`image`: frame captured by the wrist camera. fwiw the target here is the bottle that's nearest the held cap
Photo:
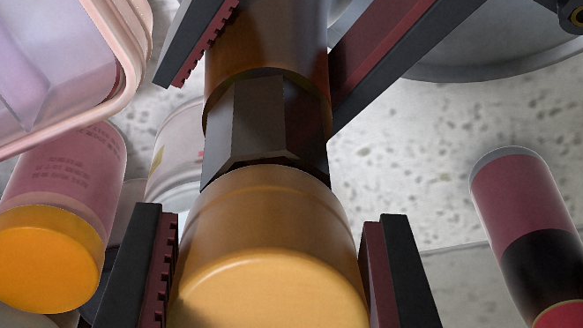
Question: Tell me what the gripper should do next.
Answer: Tilt the held cap's tail end 12° further from the camera, pivoting on its leading end. Shift the held cap 0.0025 m nearer to the camera. Then slide it straight on.
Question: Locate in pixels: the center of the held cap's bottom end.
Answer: (267, 237)
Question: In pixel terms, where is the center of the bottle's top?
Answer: (268, 205)
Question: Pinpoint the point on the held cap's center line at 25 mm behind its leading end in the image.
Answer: (267, 315)
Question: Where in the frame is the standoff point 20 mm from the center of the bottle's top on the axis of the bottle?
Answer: (268, 276)
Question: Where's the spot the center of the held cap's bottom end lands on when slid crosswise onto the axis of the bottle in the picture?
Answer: (268, 228)
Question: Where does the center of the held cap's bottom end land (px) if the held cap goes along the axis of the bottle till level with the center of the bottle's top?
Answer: (266, 214)
